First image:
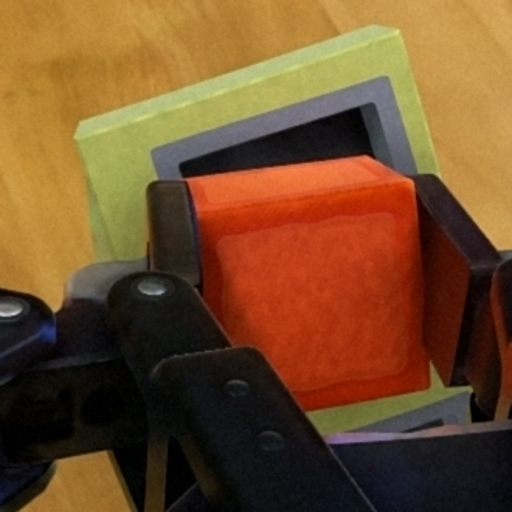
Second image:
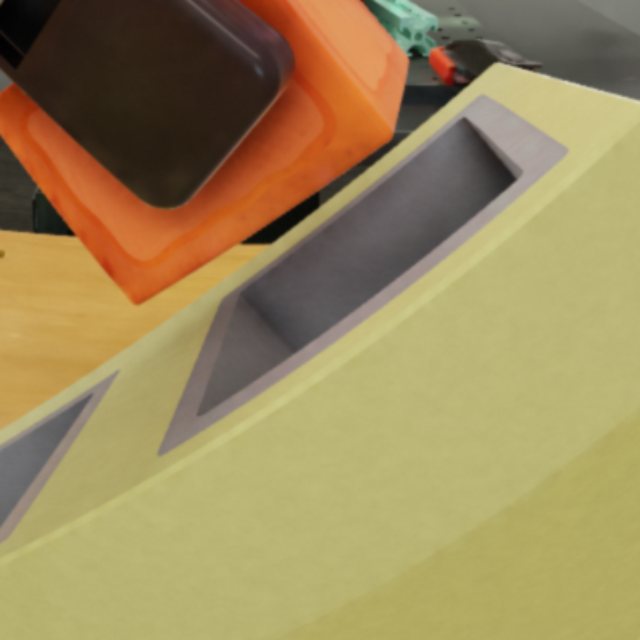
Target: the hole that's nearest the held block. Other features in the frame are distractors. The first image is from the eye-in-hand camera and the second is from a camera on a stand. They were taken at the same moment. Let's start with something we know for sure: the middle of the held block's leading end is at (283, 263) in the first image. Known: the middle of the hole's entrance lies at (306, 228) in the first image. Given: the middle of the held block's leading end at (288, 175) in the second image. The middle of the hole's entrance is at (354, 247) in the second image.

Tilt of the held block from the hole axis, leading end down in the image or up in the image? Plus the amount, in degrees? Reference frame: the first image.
2 degrees down
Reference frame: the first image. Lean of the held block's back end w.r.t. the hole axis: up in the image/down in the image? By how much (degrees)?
2 degrees up
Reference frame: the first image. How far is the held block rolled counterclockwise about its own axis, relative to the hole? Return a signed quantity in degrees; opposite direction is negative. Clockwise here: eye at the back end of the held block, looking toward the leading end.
-11
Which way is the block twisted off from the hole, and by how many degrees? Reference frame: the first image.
Clockwise, 11°
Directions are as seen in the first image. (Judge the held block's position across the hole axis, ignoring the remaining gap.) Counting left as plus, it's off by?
6.1 mm
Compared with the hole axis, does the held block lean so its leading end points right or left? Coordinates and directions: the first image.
left
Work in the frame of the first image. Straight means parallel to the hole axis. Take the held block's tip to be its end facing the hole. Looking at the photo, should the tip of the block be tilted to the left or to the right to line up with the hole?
To the right.
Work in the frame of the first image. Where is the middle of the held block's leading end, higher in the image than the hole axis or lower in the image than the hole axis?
lower
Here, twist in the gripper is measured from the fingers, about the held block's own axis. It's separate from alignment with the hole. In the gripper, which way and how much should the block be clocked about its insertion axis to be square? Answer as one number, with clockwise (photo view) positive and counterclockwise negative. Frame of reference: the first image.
8°
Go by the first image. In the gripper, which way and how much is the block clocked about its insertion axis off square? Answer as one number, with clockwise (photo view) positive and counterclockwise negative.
-8°
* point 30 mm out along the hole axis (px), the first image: (336, 272)
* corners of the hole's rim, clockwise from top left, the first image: (175, 163), (375, 96), (427, 287), (236, 353)
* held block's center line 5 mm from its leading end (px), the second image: (264, 145)
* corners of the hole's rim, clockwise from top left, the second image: (240, 291), (463, 115), (532, 168), (194, 420)
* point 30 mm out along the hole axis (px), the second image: (194, 56)
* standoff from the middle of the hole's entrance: 11.1 mm
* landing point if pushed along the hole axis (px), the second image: (343, 239)
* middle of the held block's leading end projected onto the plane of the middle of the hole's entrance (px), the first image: (275, 247)
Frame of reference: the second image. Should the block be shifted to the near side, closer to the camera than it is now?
Yes
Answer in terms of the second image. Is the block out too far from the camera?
Yes
